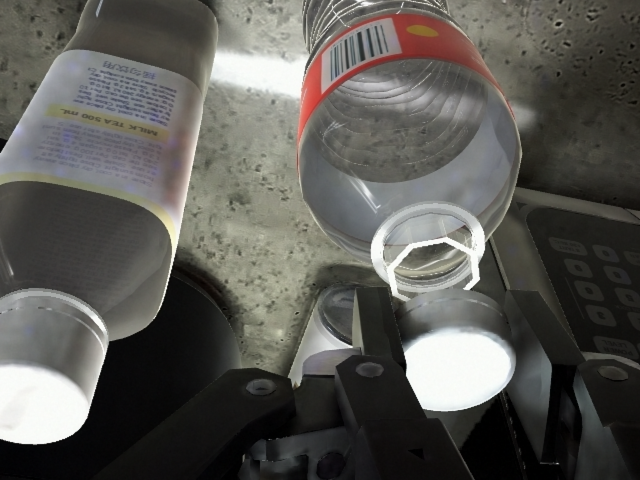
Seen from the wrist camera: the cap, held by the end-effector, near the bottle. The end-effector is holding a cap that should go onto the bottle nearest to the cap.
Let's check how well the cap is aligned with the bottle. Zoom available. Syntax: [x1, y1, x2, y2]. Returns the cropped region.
[310, 150, 560, 400]
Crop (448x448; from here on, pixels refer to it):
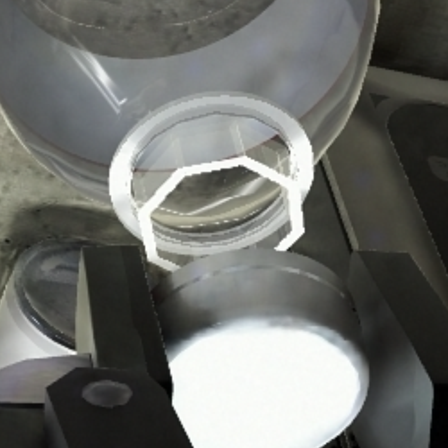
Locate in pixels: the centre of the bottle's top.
[222, 223]
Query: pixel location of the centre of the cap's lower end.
[242, 329]
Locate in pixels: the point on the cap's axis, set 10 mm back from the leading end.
[254, 389]
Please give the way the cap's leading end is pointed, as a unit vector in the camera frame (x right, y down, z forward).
[-0.01, -0.61, 0.79]
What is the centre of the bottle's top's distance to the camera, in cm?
18.1 cm
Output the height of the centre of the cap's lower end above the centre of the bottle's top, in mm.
17.8 mm
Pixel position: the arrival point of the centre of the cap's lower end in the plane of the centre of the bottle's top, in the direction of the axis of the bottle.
[219, 236]
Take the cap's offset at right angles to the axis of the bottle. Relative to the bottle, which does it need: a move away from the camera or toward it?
toward
